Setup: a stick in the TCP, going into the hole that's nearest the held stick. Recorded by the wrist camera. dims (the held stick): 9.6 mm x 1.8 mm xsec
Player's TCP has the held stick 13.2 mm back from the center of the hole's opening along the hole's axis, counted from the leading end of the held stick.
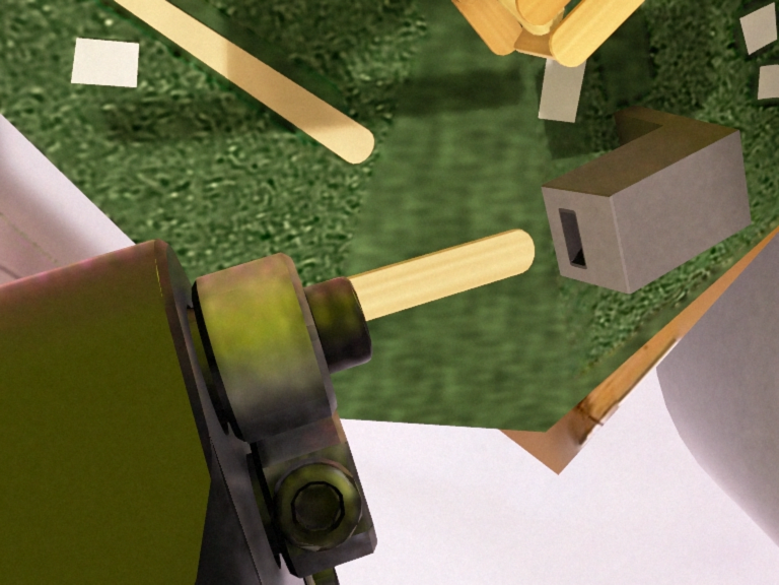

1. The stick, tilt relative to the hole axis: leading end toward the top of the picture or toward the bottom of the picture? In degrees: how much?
9.7° down

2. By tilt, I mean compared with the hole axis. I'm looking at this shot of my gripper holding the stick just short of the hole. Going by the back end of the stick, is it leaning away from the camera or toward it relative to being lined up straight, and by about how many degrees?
Away from the camera, 3.2°

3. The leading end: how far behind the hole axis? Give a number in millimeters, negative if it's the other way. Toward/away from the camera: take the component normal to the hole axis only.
-4.5

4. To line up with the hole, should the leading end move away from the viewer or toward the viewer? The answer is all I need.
away
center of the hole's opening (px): (572, 238)
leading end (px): (532, 246)
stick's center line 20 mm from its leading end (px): (451, 270)
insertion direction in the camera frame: [0.82, -0.41, 0.39]
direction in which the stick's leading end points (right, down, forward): [0.90, -0.27, 0.33]
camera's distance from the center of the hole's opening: 20.7 cm
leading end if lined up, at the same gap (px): (528, 262)
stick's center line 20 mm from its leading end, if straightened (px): (459, 284)
